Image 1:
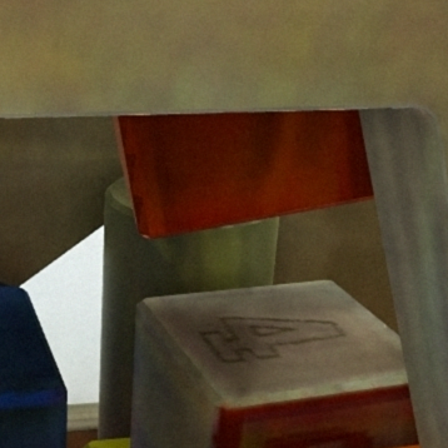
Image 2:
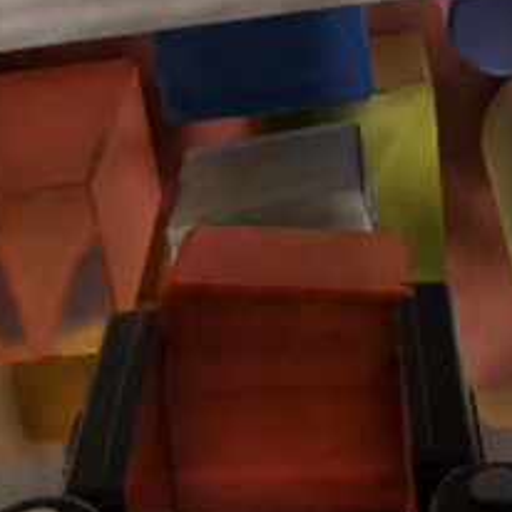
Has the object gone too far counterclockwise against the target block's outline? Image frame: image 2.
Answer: No

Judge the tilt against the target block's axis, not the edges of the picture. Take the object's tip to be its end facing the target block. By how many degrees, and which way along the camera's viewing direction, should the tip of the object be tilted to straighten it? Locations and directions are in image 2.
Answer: 12° toward the camera

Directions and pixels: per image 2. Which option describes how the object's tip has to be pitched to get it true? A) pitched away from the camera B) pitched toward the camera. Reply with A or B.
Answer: B

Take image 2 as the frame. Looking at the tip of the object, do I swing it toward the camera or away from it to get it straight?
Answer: Toward

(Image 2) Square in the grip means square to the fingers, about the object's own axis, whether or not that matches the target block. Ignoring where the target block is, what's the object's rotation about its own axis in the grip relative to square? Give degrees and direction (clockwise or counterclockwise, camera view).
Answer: 7° clockwise

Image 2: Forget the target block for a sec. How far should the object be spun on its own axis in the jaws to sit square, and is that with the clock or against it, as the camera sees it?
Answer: 7 degrees against the clock

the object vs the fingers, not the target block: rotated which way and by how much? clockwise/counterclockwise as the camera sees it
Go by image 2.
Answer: clockwise, 7°

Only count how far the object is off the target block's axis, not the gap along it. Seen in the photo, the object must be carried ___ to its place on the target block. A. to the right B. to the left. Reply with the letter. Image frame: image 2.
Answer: B

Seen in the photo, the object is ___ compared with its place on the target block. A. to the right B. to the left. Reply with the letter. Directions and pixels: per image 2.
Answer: A

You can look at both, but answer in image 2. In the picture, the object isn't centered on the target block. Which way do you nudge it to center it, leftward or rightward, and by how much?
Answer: Leftward, 3 mm
